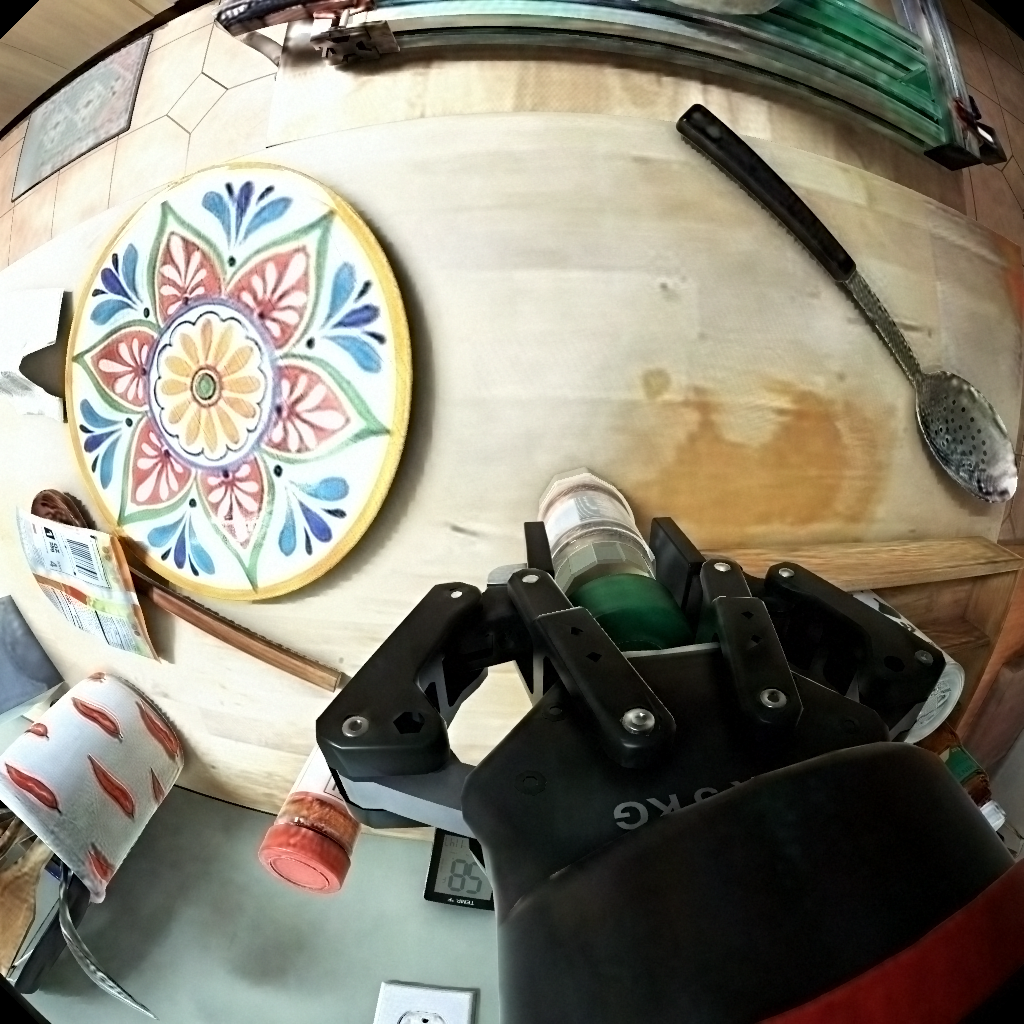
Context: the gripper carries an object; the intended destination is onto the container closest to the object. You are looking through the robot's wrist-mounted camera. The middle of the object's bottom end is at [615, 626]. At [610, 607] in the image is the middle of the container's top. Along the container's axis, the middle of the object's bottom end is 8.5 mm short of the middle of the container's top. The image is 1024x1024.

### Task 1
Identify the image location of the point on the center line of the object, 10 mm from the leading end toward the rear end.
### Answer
[622, 648]
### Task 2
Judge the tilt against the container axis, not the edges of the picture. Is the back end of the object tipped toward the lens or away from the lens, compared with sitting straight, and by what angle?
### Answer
Away from the lens, 9°
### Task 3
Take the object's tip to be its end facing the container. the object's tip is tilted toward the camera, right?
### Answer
yes
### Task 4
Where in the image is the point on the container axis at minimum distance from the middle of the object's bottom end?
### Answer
[614, 620]
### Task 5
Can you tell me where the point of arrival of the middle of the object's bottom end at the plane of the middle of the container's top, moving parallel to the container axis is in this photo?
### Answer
[611, 613]
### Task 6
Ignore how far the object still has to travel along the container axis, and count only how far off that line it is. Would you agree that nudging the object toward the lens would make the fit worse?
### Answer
No
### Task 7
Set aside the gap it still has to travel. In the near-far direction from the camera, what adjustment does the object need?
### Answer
Move it nearer the camera.
